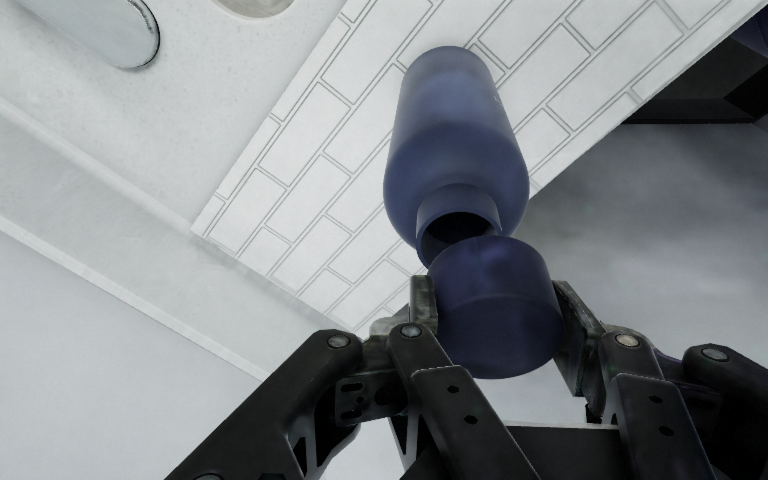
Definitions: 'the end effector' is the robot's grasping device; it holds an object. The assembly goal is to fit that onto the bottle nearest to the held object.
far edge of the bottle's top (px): [463, 279]
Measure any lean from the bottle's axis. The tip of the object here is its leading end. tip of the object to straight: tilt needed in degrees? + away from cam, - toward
+7°
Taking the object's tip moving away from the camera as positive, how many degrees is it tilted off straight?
-7°
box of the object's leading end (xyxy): [425, 233, 547, 318]
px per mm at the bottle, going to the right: 2.4
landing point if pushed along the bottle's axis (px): [478, 232]
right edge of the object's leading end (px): [547, 272]
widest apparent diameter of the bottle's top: 88 px
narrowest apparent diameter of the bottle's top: 72 px
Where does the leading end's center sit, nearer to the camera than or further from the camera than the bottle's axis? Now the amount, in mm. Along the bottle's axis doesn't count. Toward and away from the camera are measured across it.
nearer, 5.4 mm
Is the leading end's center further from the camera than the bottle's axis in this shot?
no
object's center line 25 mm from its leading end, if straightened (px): [492, 329]
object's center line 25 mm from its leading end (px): [494, 335]
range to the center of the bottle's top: 20.3 cm
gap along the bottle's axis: 31.2 mm
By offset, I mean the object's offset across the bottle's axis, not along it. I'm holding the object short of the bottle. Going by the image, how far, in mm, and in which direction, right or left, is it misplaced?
8.3 mm, right
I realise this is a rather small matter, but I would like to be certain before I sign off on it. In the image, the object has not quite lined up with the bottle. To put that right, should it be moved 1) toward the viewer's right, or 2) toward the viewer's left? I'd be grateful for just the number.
2
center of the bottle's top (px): [459, 245]
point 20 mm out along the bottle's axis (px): [461, 274]
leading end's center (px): [485, 279]
